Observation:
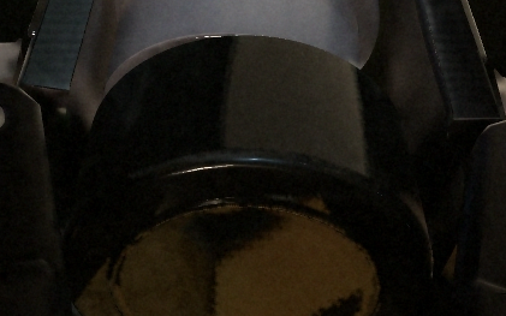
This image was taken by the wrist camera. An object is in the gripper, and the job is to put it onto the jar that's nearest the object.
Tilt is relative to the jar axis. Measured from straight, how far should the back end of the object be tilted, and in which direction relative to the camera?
12.1°, away from the camera
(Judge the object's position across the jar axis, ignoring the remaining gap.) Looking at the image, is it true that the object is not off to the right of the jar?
No
